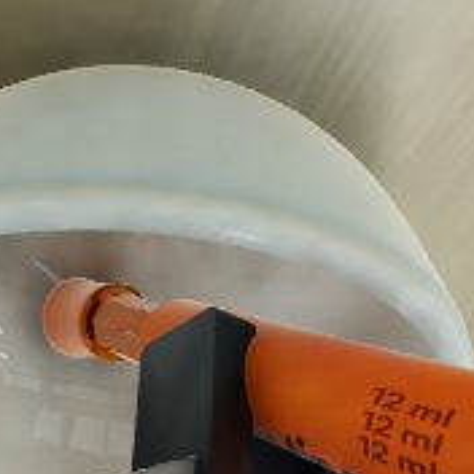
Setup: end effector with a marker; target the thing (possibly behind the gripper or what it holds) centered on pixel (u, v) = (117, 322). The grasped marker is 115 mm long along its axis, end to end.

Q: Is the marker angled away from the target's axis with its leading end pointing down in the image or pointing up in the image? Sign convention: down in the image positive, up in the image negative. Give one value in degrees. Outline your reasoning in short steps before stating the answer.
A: Leading end at [120, 323]
50 mm back along its center line: [246, 370]
If it were straight, that would be at [238, 338]
The difference has a component of 30.6 px down in the image
At about 6.13 px/mm, that's 30.6 / 6.13 = 5.0 mm
Its rear end leans asin(5.0 / 50) = 6° that way, so its leading end points up in the image
Final answer: -6
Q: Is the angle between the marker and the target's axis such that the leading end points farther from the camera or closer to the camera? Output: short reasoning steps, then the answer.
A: Leading end at [120, 323]
50 mm back along its center line: [246, 370]
If it were straight, that would be at [238, 338]
The difference has a component of 12.6 px farther from the camera
At about 5.24 px/mm, that's 12.6 / 5.24 = 2.4 mm
Its rear end leans asin(2.4 / 50) = 3° that way, so its leading end points closer to the camera
Final answer: Closer
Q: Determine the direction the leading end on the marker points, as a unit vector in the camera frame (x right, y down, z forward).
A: [-0.54, -0.07, 0.84]
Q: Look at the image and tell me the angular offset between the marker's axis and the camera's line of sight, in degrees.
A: 26°
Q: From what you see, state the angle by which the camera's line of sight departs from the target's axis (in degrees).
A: 22°
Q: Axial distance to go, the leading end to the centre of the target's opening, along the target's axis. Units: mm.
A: 1.8 mm
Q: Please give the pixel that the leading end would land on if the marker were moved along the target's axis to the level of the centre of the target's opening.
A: [117, 323]
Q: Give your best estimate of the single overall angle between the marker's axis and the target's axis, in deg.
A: 6°
